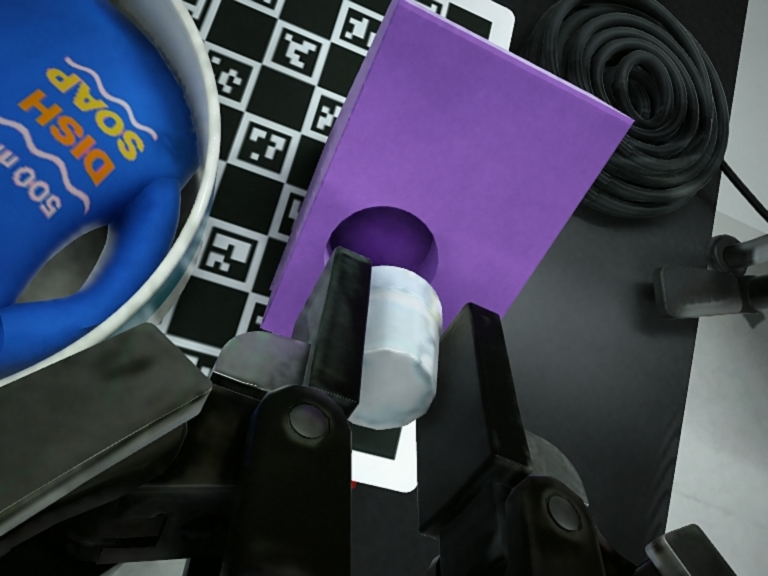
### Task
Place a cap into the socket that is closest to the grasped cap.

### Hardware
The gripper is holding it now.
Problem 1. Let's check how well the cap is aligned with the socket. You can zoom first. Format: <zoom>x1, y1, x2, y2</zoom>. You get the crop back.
<zoom>200, 80, 510, 390</zoom>
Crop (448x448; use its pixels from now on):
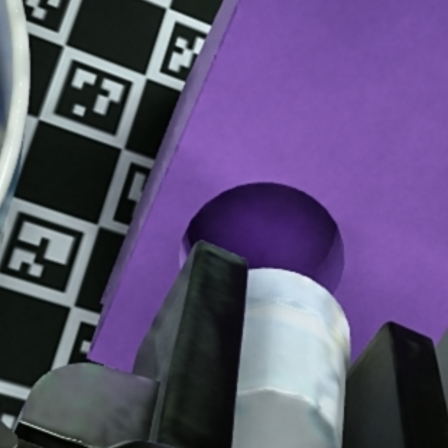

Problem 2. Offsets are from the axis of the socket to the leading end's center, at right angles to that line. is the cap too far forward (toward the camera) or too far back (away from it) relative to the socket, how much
too far back, 3 mm

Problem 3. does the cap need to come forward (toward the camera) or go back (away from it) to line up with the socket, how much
forward, 3 mm

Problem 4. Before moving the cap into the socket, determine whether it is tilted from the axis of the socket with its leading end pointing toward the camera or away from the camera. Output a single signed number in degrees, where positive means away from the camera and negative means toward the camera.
-1

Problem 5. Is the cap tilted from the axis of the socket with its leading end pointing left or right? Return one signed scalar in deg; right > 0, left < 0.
1
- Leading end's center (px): [264, 340]
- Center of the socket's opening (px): [262, 260]
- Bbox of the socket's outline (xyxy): [179, 182, 344, 331]
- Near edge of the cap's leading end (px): [263, 265]
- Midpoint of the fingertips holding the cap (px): [284, 338]
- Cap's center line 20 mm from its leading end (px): [264, 429]
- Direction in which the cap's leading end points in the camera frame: [0.00, -0.51, 0.86]
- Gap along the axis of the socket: 19 mm
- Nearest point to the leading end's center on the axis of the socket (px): [262, 320]
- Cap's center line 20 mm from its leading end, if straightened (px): [266, 427]
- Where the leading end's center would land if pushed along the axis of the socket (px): [263, 279]
